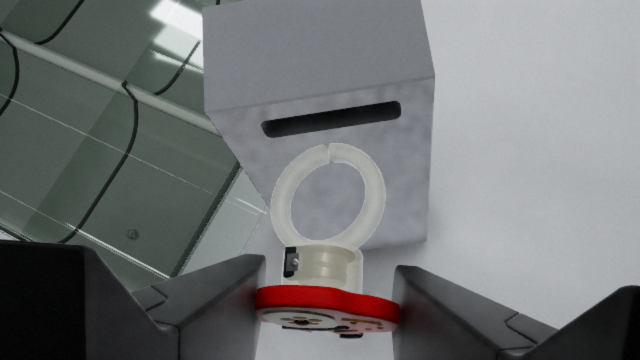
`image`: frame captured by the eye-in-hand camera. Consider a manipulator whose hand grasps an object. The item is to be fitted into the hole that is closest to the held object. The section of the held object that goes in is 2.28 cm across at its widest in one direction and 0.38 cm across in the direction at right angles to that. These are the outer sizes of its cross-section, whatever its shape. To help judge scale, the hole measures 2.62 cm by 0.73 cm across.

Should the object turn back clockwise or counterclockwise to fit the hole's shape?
clockwise
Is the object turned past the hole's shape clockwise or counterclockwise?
counterclockwise
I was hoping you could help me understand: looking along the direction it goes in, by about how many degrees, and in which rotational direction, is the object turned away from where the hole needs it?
17° counterclockwise
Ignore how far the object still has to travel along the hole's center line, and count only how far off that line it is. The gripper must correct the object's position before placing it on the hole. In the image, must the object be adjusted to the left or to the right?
To the right
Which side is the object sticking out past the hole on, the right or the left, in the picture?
left
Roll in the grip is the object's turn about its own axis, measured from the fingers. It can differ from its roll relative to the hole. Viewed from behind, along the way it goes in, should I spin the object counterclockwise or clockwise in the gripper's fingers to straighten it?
clockwise
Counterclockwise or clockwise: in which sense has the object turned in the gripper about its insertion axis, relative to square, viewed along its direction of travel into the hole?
Counterclockwise
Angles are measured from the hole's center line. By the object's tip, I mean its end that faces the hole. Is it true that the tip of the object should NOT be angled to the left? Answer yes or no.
no
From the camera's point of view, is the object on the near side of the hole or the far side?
The far side.
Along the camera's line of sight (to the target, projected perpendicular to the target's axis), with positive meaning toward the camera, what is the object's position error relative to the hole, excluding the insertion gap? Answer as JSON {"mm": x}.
{"mm": -6}
